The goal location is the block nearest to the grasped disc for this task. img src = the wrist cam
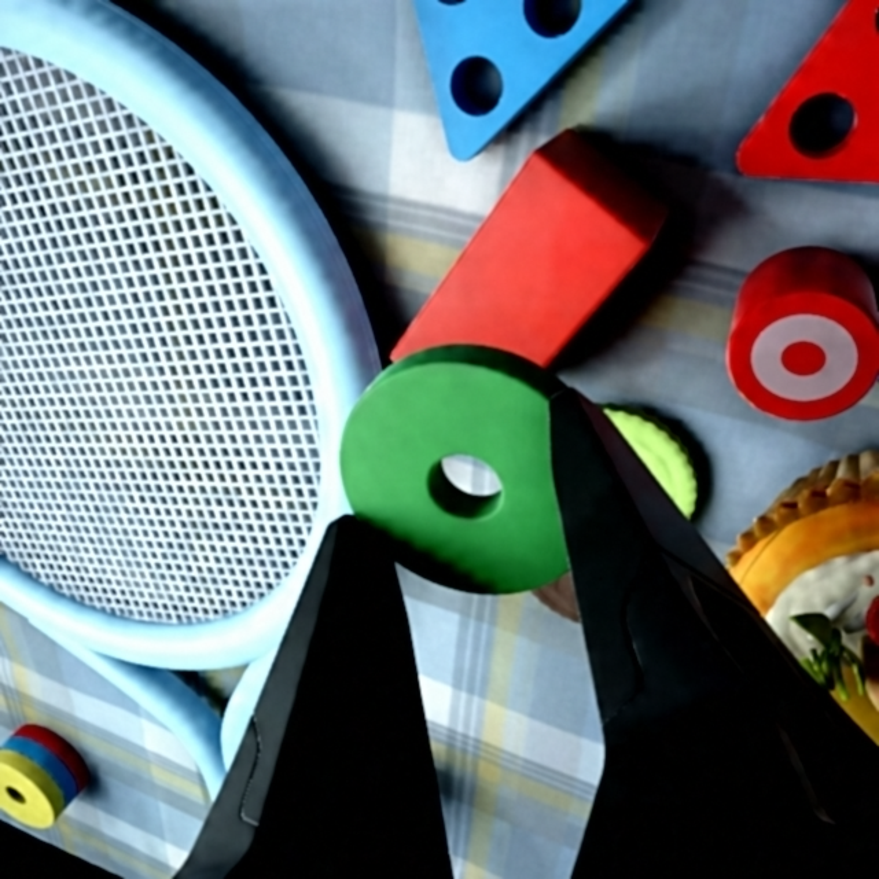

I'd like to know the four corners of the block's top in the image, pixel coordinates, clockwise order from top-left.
(534, 146), (654, 244), (485, 438), (386, 359)
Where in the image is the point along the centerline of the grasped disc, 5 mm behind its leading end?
(469, 479)
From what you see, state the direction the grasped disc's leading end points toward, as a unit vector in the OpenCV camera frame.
[0.29, -0.49, 0.82]
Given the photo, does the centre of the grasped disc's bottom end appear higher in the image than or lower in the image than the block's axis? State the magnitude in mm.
Lower, 9.3 mm
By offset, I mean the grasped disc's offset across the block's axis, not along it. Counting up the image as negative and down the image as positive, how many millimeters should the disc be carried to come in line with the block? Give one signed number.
-9.3 mm
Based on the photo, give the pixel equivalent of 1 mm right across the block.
4.6
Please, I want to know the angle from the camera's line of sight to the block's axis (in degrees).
26°
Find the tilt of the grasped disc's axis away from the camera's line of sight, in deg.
35°
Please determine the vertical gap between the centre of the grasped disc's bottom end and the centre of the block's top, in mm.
47.6 mm
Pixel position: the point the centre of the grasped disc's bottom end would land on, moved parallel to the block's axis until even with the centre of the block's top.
(548, 354)
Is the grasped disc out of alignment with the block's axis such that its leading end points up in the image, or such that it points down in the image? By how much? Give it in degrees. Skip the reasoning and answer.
Up, 1°
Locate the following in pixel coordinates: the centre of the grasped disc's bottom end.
(477, 463)
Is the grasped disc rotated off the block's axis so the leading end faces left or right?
Left
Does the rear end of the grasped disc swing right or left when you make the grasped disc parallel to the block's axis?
Left
